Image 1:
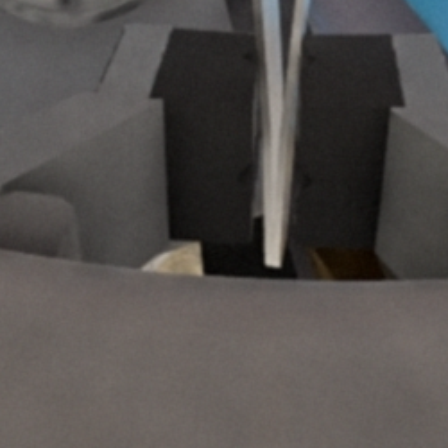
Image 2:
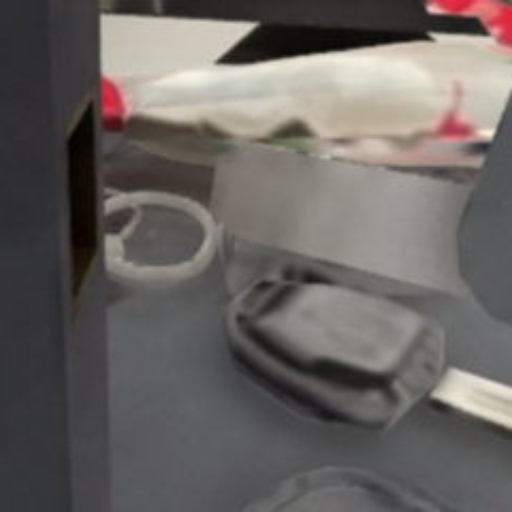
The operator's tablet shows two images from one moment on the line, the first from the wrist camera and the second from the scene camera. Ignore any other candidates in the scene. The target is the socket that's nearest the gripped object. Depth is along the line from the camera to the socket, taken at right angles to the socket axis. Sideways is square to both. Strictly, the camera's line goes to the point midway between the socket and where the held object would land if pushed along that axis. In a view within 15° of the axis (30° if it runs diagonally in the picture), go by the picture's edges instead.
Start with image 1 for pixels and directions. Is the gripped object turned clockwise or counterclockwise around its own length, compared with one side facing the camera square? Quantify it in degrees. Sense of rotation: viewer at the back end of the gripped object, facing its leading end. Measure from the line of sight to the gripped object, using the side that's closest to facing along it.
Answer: Clockwise, 8°

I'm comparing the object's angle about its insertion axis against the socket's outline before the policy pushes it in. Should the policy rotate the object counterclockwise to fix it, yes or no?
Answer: Yes.

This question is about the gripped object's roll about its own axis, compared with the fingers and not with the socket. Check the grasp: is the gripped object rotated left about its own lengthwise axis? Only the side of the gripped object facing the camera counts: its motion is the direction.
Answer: Yes

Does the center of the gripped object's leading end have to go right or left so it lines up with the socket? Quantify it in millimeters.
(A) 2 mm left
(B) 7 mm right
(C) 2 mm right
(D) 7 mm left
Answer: B

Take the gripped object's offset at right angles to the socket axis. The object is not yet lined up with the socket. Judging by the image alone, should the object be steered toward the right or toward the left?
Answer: Toward the right

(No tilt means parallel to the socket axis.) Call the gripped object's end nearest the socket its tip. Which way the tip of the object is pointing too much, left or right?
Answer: It points too much to the left.

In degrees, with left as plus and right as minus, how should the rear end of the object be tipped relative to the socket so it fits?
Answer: +21°
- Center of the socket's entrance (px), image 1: [351, 273]
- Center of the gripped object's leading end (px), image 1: [276, 252]
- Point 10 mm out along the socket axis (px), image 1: [327, 239]
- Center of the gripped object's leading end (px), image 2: [217, 183]
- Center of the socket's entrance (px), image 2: [83, 199]
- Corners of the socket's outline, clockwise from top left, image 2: [93, 97], [97, 248], [73, 303], [67, 140]
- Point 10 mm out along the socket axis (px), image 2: [208, 209]
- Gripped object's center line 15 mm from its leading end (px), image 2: [384, 220]
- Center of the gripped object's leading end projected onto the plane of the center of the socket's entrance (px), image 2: [102, 174]
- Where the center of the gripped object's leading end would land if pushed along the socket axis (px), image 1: [303, 285]
